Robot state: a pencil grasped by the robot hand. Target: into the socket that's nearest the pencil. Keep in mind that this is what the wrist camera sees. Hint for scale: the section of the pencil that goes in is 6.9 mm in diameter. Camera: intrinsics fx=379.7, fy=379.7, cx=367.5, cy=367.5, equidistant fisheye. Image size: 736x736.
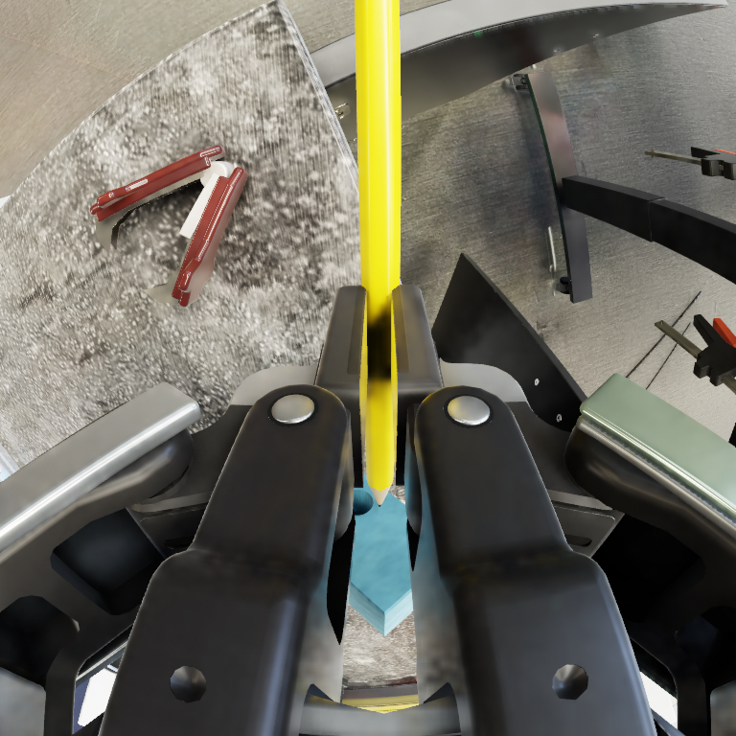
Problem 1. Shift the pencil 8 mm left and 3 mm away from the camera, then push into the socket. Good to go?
Yes. It's already straight, so go ahead.

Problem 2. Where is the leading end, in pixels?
(379, 506)

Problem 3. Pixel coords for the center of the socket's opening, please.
(356, 502)

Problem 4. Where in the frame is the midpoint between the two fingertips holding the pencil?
(380, 327)

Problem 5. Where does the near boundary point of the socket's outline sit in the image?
(357, 515)

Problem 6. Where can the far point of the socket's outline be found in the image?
(356, 489)

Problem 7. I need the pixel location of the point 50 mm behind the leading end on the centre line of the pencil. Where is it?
(380, 384)

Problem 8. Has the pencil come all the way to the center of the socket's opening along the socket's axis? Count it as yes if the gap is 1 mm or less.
yes

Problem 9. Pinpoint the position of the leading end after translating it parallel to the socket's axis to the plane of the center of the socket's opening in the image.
(379, 507)

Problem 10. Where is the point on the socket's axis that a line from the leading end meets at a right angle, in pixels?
(356, 501)

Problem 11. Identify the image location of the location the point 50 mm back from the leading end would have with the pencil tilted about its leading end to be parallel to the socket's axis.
(378, 381)

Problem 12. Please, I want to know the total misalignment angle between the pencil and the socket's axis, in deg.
1°
